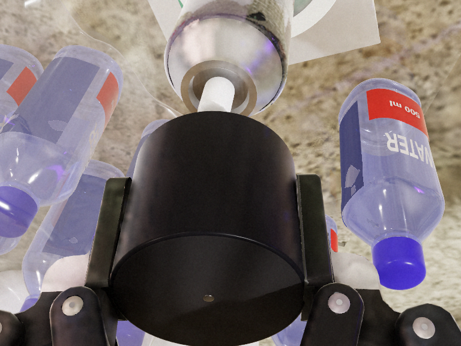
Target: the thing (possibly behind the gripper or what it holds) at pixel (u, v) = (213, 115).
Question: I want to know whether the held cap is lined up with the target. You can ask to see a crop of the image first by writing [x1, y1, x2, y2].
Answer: [110, 70, 350, 310]
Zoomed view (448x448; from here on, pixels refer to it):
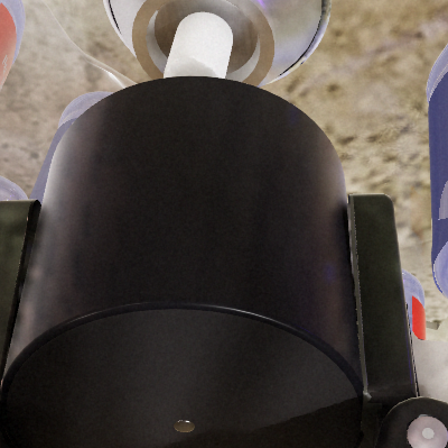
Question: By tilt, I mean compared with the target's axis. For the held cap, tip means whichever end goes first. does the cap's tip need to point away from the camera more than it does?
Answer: no
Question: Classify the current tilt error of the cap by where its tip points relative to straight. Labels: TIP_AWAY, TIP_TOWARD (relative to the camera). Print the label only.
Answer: TIP_AWAY
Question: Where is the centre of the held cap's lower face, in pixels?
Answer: (197, 195)
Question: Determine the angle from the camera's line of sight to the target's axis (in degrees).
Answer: 37.9°
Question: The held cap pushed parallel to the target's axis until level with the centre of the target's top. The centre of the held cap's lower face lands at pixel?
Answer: (220, 88)
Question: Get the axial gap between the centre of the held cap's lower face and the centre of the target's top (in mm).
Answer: 31 mm
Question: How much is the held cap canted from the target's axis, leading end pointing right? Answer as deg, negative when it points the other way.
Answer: -5.9
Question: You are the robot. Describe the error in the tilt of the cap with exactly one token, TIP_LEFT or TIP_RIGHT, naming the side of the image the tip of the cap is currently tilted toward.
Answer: TIP_LEFT
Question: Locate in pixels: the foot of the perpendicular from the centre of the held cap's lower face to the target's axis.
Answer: (165, 191)
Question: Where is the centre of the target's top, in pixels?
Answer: (192, 85)
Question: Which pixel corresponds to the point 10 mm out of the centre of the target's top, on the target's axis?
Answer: (184, 116)
